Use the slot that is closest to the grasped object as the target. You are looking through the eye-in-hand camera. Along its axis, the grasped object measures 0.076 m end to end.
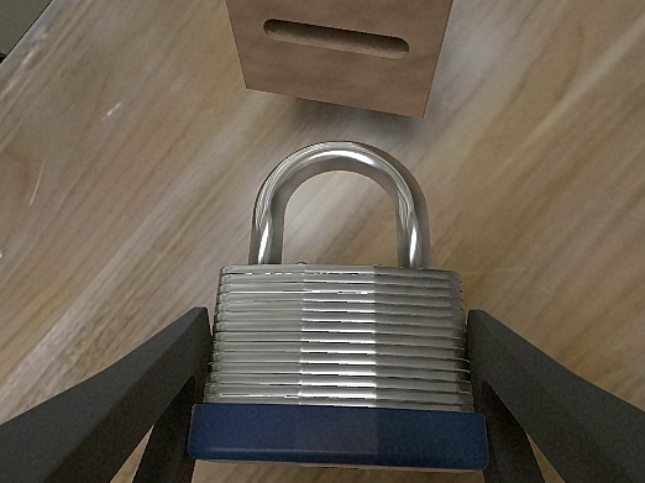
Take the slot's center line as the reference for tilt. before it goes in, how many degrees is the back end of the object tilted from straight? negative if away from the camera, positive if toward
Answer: +3.2°
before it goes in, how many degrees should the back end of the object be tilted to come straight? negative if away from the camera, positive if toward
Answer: -3.2°
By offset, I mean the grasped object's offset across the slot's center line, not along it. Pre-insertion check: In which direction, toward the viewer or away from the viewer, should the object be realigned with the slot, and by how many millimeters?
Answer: Away from the viewer, 1.8 mm
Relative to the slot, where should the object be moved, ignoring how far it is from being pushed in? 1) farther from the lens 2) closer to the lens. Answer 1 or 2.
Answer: 1
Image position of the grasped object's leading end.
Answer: [341, 142]
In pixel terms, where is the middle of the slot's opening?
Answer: [335, 38]
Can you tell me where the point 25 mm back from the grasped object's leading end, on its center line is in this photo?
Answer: [339, 230]
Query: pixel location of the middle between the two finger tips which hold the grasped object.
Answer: [336, 330]
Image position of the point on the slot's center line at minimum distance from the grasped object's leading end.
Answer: [307, 137]
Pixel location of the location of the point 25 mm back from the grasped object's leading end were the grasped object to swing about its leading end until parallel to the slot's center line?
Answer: [319, 229]
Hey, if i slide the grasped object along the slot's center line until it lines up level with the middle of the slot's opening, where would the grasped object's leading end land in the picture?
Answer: [366, 42]
